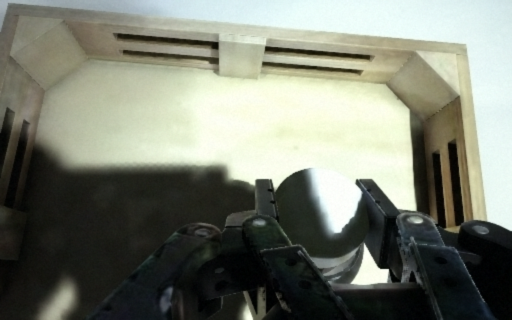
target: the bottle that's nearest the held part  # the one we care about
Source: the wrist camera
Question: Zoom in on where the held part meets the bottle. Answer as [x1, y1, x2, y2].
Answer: [200, 100, 420, 320]
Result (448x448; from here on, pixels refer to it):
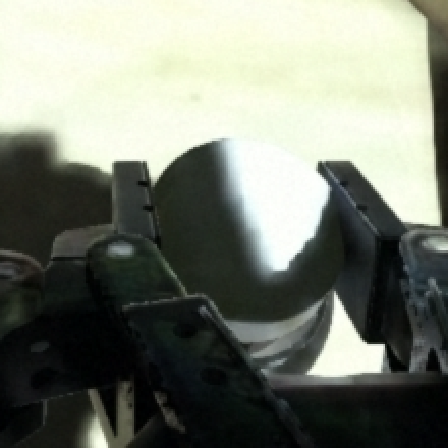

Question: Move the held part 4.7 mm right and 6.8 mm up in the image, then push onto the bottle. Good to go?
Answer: Not yet. That move goes the wrong way. Swing the held part's tail end 3° right and 15° down in the image, pivoting on its leading end. Shift the held part 4.7 mm right and 6.8 mm down in the image. Then push it straight on.
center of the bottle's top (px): (250, 282)
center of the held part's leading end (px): (237, 246)
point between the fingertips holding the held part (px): (228, 201)
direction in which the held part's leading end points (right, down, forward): [-0.02, 0.52, 0.86]

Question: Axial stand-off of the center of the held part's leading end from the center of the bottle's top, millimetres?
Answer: Can't tell exactly from nearly end-on: roughly 0 to 18 mm. A look from the side would help.
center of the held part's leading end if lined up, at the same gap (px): (260, 279)
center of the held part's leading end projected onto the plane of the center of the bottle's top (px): (228, 250)
